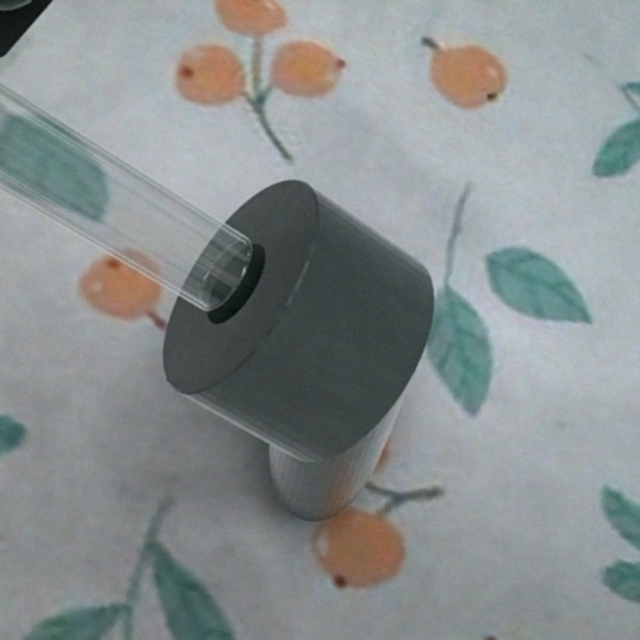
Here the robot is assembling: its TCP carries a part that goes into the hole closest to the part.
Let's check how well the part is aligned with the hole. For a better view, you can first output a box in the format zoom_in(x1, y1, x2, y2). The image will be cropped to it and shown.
zoom_in(0, 30, 390, 420)
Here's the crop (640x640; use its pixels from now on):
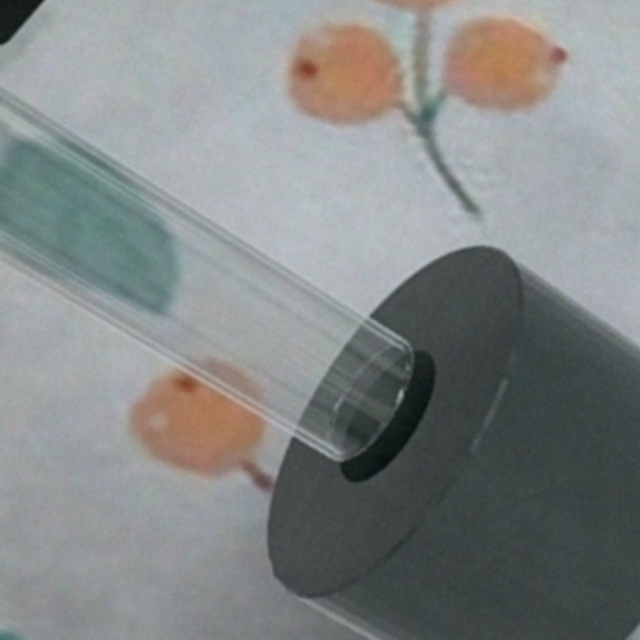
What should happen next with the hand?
Shift the part 2.0 mm away from the viewer. Then push it straight in.
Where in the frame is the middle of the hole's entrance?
[387, 416]
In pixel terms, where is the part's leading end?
[370, 400]
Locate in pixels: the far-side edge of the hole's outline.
[361, 400]
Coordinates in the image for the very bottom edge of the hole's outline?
[346, 480]
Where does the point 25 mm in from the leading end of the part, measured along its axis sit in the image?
[226, 312]
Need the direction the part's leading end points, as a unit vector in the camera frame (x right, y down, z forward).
[0.76, 0.47, 0.46]
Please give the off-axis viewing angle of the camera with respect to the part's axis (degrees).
67
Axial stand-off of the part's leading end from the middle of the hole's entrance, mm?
4.3 mm
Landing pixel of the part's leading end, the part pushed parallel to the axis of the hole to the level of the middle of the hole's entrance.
[394, 415]
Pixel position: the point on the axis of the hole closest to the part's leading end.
[363, 401]
